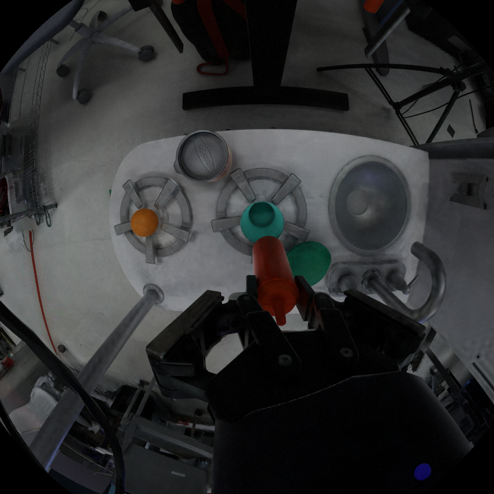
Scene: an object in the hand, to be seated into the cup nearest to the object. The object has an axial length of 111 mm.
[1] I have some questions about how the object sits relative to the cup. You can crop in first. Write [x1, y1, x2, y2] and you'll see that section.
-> [180, 190, 350, 360]
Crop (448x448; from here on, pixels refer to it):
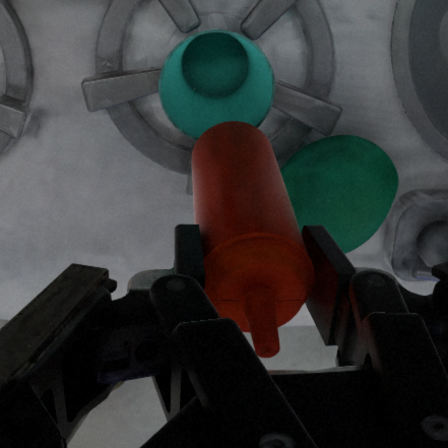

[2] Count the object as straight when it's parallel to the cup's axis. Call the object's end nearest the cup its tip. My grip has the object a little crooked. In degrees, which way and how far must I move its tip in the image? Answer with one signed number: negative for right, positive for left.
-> -3°

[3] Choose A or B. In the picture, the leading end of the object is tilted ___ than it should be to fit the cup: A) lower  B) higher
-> B

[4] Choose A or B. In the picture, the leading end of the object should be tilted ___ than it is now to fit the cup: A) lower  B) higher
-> A

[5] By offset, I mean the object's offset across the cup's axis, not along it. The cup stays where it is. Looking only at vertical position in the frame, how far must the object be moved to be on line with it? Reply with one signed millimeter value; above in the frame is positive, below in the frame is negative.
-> +30 mm

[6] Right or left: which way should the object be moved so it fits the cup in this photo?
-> left

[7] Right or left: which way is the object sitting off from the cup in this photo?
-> right

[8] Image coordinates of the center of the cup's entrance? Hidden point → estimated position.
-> (217, 88)

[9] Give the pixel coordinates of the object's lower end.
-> (232, 158)

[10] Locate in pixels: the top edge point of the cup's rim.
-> (217, 32)

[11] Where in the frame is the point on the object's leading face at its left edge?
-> (191, 158)

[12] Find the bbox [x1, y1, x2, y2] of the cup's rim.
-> [161, 32, 272, 141]

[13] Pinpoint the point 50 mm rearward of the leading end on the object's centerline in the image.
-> (244, 221)

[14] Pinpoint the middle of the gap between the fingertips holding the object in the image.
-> (247, 252)

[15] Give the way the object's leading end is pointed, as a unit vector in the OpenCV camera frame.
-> [0.01, -0.42, 0.91]

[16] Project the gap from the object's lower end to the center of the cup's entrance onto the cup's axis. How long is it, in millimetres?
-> Unclear when looking along the axis: roughly 0 to 20 mm. A look from the side would settle it.

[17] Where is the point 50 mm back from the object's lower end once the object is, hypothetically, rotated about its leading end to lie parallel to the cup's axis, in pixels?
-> (238, 205)

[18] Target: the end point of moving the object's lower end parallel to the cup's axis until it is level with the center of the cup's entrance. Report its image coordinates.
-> (232, 156)

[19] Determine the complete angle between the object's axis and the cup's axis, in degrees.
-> 7°
